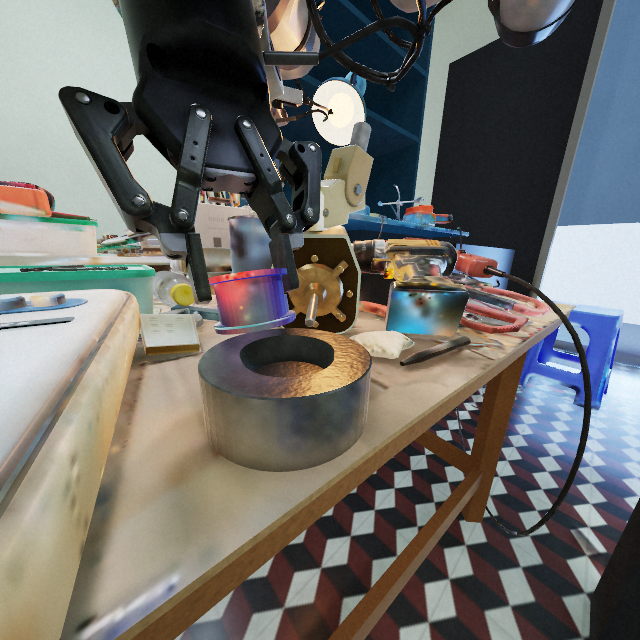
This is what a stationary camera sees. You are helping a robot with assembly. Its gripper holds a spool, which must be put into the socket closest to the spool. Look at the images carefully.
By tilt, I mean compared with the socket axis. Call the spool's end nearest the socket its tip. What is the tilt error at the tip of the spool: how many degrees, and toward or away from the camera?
8° toward the camera
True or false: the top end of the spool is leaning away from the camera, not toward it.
True
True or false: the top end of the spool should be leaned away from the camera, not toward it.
False
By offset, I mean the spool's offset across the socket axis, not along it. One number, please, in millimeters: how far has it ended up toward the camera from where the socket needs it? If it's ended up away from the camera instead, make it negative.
-30.0 mm
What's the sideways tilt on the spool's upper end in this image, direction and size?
Left, 9°
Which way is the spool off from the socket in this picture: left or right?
left
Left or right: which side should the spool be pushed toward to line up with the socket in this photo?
right
